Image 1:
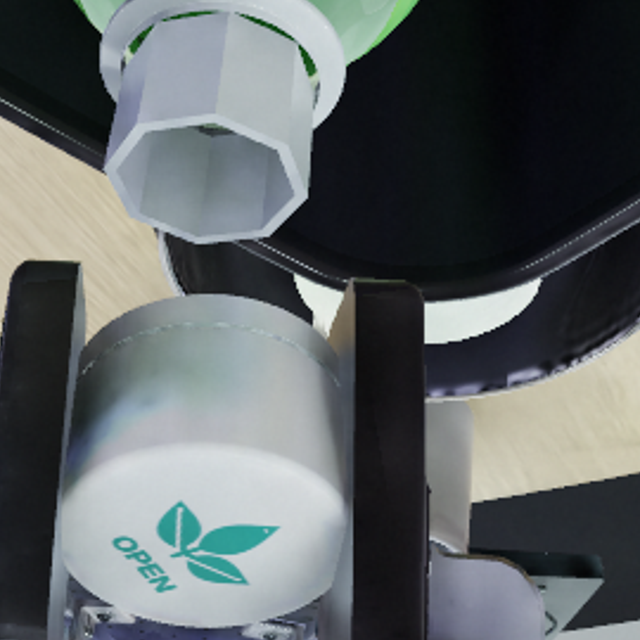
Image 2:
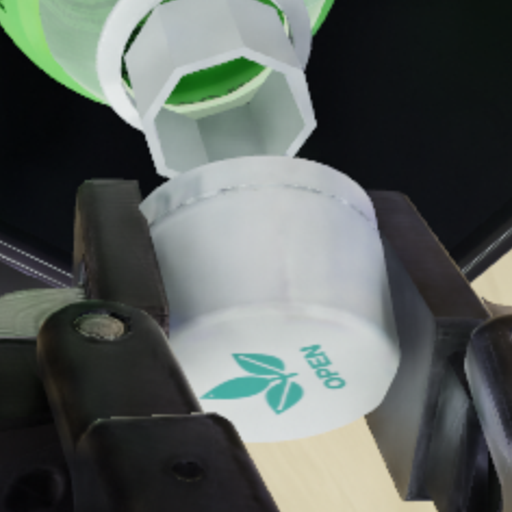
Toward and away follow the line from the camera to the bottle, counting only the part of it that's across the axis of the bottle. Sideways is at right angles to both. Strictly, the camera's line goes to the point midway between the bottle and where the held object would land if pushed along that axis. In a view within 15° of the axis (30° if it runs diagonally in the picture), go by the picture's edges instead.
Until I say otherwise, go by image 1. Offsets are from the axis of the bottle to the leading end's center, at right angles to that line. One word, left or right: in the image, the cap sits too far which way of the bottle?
right
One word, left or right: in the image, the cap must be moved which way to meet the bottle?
left
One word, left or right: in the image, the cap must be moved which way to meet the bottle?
left
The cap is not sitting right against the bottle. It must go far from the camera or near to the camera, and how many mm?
Near to the camera, by 2.5 mm.
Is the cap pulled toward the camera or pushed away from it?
pushed
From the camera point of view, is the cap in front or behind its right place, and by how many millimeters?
Behind, 2.5 mm
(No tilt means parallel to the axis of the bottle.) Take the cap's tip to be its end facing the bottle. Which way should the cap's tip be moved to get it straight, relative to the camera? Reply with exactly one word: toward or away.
toward
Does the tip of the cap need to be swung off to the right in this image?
Yes.
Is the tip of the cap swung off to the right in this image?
No.
